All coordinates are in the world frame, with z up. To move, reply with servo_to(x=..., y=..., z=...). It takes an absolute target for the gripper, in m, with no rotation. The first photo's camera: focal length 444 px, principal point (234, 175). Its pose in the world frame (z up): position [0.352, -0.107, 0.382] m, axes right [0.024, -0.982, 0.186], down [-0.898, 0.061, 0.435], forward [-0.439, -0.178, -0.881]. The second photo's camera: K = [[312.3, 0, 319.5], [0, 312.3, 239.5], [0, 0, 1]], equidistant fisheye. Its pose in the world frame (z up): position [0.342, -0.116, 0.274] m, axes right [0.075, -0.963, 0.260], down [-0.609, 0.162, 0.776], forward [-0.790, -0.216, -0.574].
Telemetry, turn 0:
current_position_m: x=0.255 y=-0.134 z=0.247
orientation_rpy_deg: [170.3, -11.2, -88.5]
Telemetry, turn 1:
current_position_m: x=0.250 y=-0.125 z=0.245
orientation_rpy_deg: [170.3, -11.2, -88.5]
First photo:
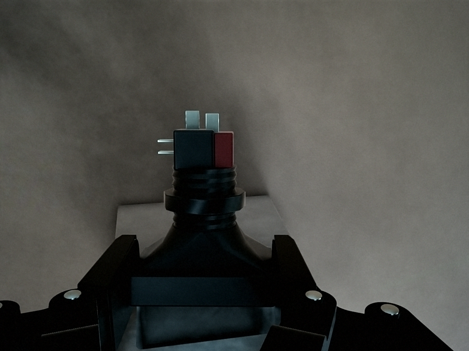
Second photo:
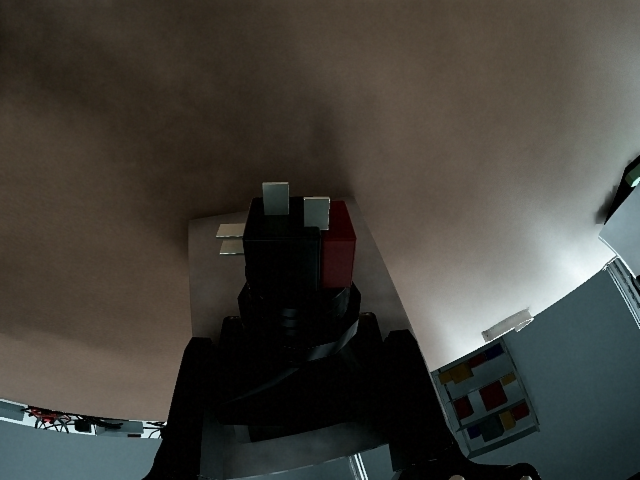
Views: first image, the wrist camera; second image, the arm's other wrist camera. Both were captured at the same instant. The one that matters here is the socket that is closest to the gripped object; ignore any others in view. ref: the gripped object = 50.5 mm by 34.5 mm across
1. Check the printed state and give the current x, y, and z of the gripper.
x=0.250 y=-0.125 z=0.245

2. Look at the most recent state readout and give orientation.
[170.3, -11.2, -88.5]
